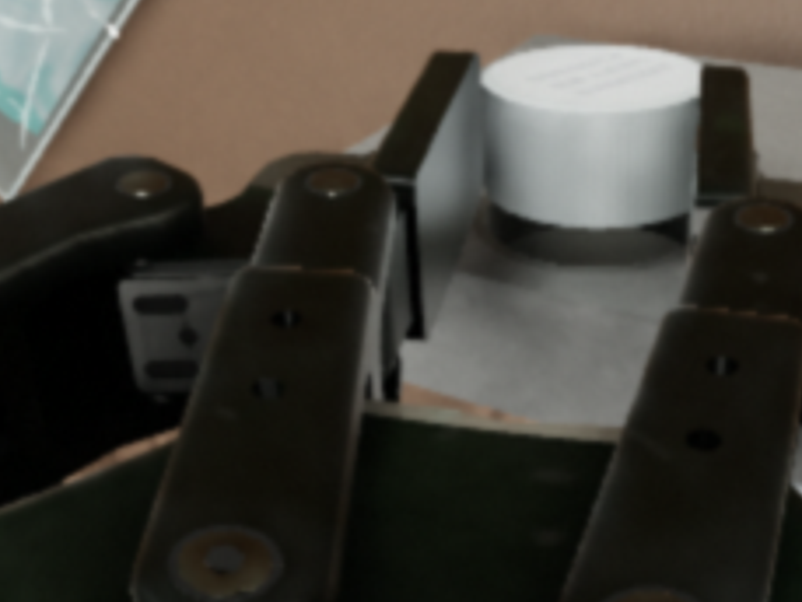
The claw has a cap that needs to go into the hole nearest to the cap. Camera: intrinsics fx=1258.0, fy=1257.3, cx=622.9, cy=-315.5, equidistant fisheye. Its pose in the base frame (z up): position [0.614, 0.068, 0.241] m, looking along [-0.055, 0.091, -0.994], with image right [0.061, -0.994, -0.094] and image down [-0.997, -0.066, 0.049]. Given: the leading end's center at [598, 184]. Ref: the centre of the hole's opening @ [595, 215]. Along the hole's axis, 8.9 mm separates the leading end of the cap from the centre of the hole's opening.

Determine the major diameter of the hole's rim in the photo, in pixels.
219 px

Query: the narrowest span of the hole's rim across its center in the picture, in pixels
96 px

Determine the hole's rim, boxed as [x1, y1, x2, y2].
[485, 170, 704, 267]

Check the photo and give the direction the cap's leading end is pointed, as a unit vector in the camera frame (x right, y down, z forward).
[0.00, 1.00, -0.03]

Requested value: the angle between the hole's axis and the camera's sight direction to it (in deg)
63°

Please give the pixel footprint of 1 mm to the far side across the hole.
3.1

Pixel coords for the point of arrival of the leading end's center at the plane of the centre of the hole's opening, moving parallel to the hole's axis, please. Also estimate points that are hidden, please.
[598, 242]

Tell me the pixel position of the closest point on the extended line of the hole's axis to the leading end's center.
[594, 158]

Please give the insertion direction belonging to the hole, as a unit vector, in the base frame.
[-1.00, -0.06, 0.00]

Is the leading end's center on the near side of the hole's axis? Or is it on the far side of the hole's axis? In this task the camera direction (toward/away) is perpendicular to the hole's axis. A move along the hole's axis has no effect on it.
Near side

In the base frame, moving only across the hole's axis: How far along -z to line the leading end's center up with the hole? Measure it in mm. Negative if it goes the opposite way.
8

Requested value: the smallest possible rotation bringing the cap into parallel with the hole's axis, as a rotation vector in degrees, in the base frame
[0, -4, 0]

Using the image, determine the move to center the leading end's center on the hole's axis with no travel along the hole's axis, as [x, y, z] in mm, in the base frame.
[-0.1, 1.4, -8.3]

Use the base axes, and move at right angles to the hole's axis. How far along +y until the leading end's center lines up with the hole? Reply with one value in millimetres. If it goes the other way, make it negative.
1

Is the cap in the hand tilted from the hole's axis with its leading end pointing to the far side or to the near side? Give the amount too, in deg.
Near side, 4°

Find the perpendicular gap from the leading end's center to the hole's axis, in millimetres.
8 mm
